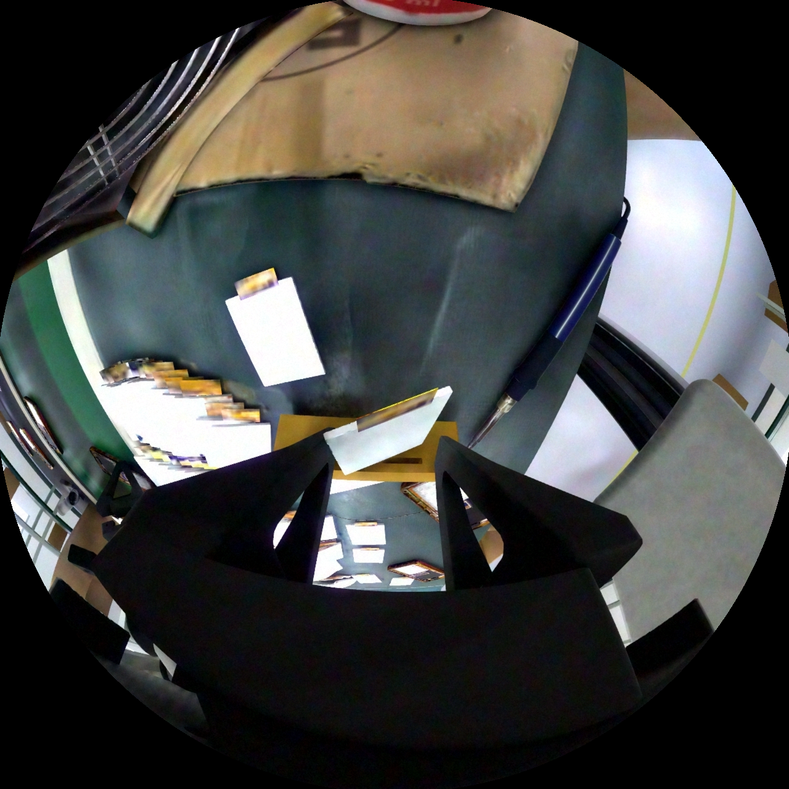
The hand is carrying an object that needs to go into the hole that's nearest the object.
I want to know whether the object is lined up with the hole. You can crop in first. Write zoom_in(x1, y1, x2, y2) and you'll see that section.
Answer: zoom_in(250, 320, 450, 520)
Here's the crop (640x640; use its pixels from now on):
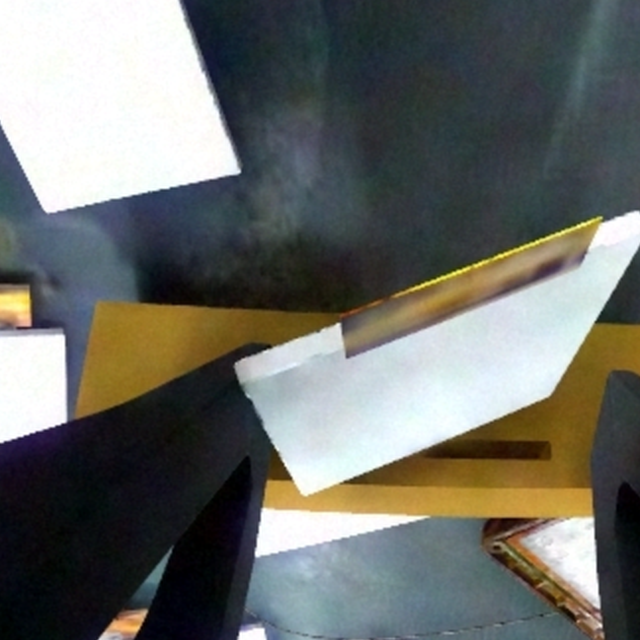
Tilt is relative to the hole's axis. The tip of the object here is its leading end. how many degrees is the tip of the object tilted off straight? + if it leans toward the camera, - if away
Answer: -6°
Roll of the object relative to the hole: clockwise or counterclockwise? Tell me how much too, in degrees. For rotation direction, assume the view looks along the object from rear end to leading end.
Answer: Counterclockwise, 24 degrees
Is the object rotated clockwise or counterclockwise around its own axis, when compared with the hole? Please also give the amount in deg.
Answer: Counterclockwise, 24 degrees
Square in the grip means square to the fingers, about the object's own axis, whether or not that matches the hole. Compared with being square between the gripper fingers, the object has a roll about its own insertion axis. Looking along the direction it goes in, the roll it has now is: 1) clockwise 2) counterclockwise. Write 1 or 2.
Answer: 2
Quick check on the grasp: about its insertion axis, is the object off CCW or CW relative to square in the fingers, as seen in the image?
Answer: CCW
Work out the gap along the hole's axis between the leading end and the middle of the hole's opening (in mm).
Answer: 9.6 mm
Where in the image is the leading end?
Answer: [426, 440]
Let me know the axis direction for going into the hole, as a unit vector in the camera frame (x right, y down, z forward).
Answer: [-0.10, 0.53, 0.85]
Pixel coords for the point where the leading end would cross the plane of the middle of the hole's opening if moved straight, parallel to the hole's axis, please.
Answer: [423, 458]
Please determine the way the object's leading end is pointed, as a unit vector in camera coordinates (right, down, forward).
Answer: [-0.09, 0.44, 0.89]
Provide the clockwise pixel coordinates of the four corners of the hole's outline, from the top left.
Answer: [294, 432], [551, 440], [552, 460], [293, 452]
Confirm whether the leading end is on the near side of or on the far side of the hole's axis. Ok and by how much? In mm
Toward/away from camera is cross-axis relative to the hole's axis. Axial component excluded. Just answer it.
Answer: Near side, 1.9 mm
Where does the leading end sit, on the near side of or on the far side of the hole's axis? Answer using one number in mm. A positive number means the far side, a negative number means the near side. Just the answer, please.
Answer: -1.9
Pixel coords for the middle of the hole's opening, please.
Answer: [423, 448]
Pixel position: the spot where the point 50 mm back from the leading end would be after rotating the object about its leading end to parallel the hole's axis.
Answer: [457, 283]
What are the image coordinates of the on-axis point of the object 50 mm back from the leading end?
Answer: [454, 327]
